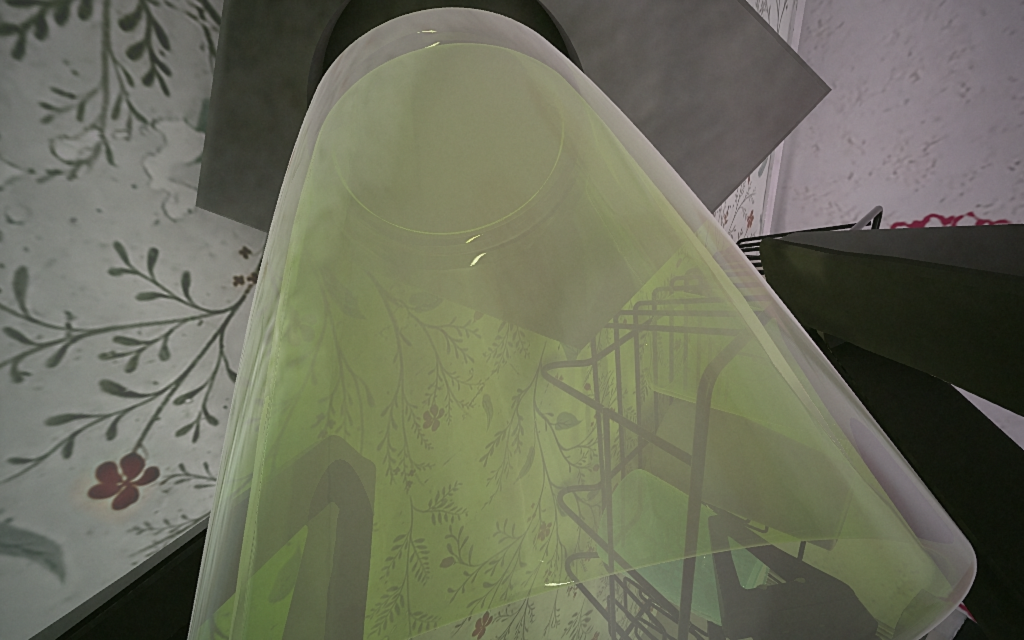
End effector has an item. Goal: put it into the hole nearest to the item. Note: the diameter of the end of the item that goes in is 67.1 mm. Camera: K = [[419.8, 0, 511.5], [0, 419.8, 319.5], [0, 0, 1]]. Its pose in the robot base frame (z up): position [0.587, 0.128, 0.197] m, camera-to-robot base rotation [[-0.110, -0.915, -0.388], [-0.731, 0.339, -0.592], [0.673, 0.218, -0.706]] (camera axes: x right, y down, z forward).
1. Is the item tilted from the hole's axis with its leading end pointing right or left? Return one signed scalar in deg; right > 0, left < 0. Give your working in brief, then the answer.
Leading end at [454, 154]
50 mm back along its center line: [501, 343]
If it were straight, that would be at [456, 285]
The difference has a component of 47.5 px right
At about 6.2 px/mm, that's 47.5 / 6.2 = 7.7 mm
Its tail end leans asin(7.7 / 50) = 9° that way, so its leading end points left
So: -9
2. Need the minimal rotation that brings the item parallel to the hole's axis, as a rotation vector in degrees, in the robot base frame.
[-6, 14, -13]
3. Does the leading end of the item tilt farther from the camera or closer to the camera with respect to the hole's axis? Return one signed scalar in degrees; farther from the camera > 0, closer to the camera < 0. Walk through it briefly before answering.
Leading end at [454, 154]
50 mm back along its center line: [501, 343]
If it were straight, that would be at [456, 285]
The difference has a component of 70.8 px farther from the camera
At about 4.62 px/mm, that's 70.8 / 4.62 = 15.3 mm
Its tail end leans asin(15.3 / 50) = 18° that way, so its leading end points closer to the camera
So: -18
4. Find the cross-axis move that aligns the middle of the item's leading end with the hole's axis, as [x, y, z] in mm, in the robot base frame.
[-0.6, -0.3, 0.0]
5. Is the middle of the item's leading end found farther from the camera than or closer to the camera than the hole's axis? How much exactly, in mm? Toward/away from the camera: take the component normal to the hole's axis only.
Closer, 0.6 mm
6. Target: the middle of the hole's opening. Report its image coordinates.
[455, 140]
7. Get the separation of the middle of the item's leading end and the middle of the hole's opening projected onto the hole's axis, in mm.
10.7 mm
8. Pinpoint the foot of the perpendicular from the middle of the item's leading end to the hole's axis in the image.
[455, 156]
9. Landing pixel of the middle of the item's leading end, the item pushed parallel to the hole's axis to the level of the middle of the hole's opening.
[453, 137]
